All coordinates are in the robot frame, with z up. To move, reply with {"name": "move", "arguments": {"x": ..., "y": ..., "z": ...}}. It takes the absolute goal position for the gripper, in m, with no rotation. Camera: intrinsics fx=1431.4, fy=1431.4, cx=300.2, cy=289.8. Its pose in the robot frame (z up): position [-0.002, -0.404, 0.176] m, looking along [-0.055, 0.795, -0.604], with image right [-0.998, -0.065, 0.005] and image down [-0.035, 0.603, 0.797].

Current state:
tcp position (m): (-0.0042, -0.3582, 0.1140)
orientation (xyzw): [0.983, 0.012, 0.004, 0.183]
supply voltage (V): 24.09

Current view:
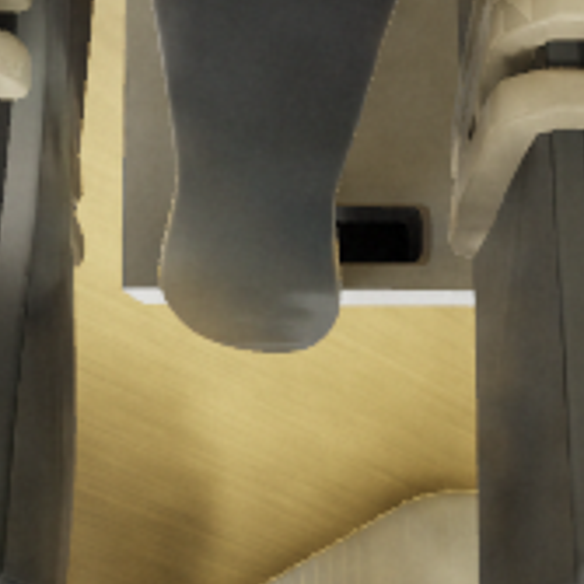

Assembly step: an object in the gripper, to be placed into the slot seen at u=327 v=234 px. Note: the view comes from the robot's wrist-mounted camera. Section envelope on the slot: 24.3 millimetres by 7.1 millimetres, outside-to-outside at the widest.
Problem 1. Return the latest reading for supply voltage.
24.09 V
